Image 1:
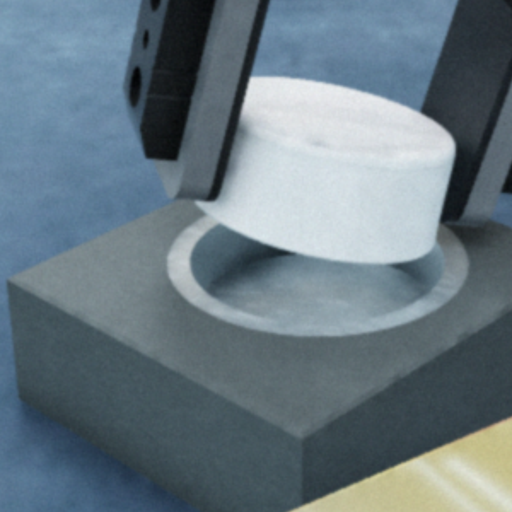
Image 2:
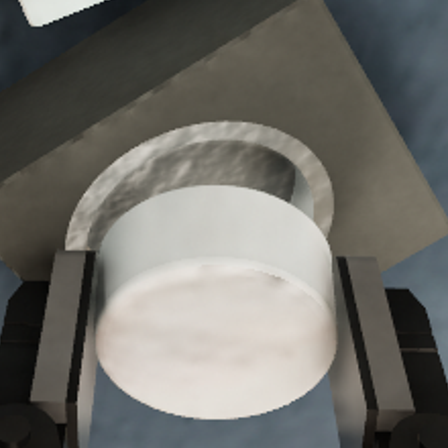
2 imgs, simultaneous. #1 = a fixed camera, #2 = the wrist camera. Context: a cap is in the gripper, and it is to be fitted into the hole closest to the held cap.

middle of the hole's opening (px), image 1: (316, 258)
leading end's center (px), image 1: (311, 214)
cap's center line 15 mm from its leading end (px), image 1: (332, 127)
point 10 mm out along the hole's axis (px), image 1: (316, 203)
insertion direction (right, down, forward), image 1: [0.05, 0.89, 0.46]
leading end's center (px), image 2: (214, 269)
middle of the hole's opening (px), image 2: (202, 234)
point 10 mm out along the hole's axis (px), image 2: (217, 272)
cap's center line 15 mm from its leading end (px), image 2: (214, 338)
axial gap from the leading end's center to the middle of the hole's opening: 7.3 mm
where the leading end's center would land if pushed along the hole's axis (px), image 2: (203, 241)
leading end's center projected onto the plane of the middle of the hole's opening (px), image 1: (311, 253)
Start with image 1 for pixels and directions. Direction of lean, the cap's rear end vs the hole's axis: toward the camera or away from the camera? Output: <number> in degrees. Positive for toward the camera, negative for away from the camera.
-8
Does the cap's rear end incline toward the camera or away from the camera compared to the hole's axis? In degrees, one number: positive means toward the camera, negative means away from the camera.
-8
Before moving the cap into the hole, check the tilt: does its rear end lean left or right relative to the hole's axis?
right
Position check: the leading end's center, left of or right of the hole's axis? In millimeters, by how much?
left, 0.8 mm
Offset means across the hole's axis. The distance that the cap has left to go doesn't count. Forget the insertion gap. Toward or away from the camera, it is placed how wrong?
Too far away from the camera
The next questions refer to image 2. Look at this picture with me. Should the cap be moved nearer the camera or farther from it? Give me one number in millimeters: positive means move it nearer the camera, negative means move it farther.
+1.8 mm
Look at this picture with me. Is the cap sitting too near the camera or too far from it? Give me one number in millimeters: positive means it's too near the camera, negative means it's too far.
-1.8 mm
